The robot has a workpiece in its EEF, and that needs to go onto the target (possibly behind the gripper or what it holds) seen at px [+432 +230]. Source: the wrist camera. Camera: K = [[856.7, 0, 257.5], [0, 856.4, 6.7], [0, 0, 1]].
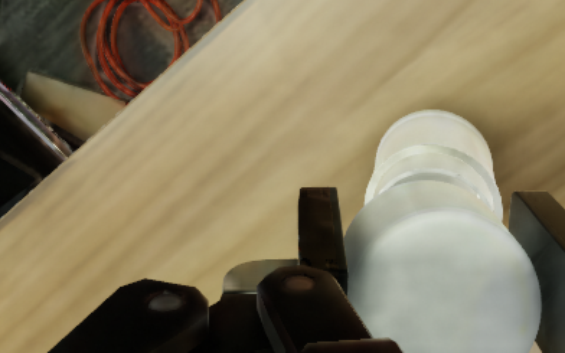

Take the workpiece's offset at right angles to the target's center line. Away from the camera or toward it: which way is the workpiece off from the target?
toward

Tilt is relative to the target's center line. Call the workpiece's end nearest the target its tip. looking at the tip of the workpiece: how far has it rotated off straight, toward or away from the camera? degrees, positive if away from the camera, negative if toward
+5°

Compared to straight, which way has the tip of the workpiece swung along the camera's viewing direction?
Away from the camera

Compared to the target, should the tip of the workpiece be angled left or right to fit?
Right.

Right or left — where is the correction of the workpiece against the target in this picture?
Right

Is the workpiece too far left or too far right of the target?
left

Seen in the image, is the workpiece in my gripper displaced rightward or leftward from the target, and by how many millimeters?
Leftward, 1.4 mm
